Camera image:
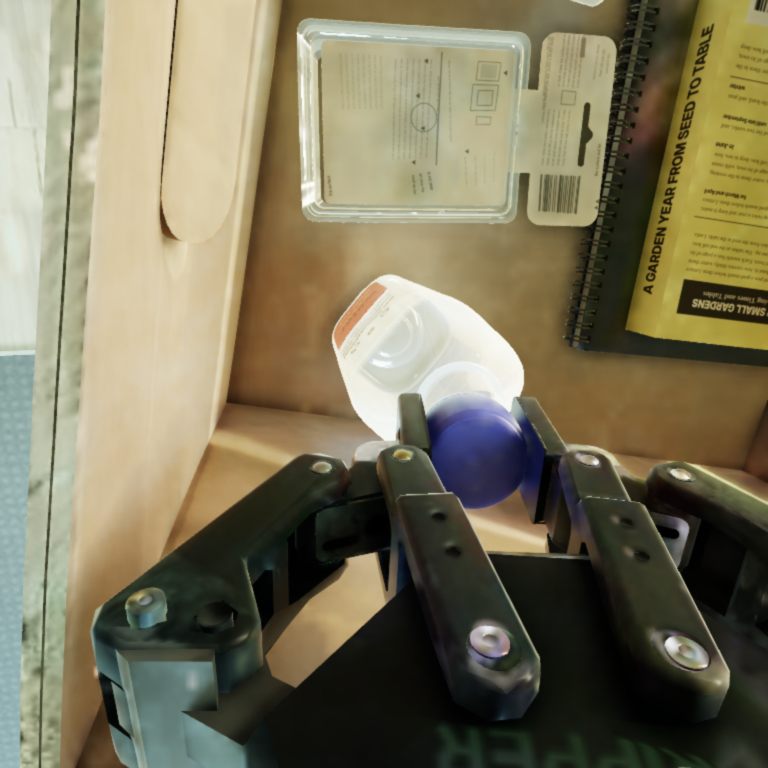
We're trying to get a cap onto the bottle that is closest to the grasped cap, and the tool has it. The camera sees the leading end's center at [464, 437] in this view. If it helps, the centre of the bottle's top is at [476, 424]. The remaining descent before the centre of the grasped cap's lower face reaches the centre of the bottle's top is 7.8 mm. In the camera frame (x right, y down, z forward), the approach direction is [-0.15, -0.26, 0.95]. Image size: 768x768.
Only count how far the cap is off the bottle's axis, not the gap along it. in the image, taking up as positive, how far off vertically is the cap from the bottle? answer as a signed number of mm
-1.0 mm
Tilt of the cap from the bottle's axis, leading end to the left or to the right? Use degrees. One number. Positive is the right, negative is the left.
9
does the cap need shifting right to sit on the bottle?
yes
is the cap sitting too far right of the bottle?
no
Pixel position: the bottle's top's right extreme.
[510, 422]
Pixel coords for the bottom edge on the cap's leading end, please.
[463, 481]
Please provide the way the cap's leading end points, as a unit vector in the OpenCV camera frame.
[0.00, -0.22, 0.98]
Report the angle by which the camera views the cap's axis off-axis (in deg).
20°
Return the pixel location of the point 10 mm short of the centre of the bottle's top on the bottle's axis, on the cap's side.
[486, 435]
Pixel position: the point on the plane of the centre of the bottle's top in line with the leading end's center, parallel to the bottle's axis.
[457, 428]
